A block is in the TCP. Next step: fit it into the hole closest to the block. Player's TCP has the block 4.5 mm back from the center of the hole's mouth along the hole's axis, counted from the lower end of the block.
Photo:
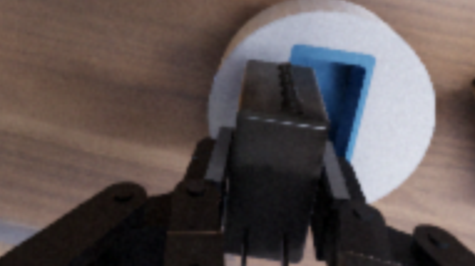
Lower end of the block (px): (271, 120)
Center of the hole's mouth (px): (319, 121)
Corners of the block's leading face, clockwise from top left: (246, 57), (314, 66), (294, 178), (232, 169)
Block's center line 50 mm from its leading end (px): (271, 204)
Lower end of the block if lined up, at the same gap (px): (320, 126)
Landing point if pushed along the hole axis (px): (271, 115)

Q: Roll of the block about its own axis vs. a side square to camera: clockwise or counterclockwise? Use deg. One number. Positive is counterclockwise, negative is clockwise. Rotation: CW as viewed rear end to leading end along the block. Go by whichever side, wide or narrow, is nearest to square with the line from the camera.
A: -7.9

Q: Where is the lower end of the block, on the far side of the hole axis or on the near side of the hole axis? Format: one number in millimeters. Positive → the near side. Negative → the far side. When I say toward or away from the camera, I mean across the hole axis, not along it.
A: 4.8

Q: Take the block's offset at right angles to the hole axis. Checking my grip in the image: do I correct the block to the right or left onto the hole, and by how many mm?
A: Right, 21.0 mm

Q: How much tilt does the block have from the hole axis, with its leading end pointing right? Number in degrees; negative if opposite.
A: -0.4

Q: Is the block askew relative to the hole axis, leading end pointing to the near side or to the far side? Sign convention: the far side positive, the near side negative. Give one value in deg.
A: -0.7
